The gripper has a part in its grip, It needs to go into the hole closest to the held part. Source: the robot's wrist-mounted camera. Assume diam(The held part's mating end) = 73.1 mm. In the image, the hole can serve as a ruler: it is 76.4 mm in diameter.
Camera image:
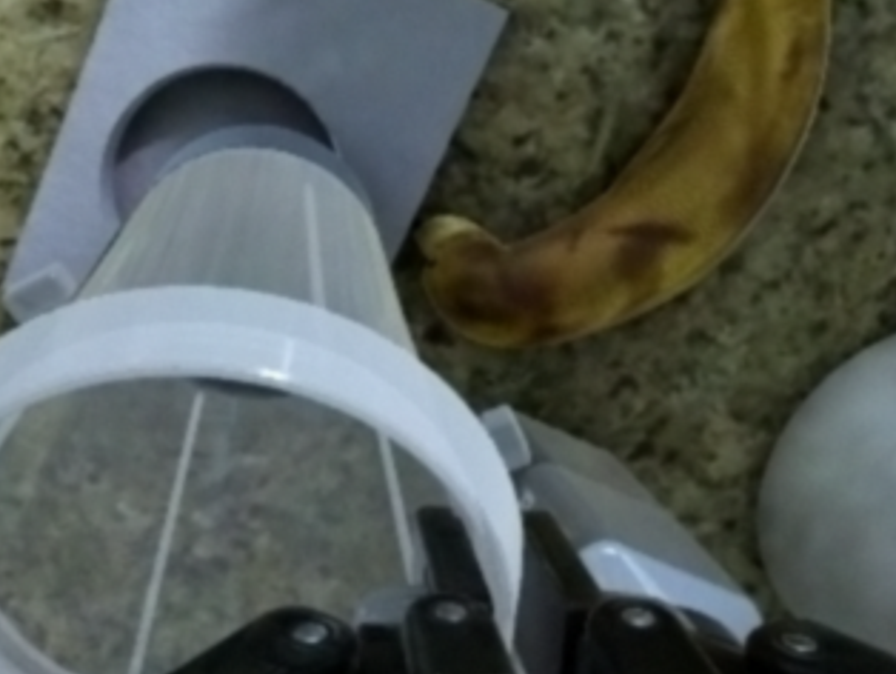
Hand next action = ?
Tilt the part's rear end 2° right and 16° toward the top of the picture, pivoting on its leading end. Shift the part 11.1 mm left and 13.2 mm toward the top of the picture. Then slide it straight in.
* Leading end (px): (258, 239)
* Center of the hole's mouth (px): (223, 192)
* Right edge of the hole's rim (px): (345, 191)
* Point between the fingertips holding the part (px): (480, 561)
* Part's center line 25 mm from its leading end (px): (254, 274)
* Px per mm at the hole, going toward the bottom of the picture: 3.3
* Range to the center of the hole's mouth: 30.1 cm
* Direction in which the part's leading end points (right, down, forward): [0.00, -0.50, 0.87]
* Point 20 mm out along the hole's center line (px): (219, 197)
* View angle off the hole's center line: 5°
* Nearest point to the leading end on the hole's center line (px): (220, 195)
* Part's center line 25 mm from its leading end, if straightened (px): (256, 250)
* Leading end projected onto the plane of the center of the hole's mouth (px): (259, 234)
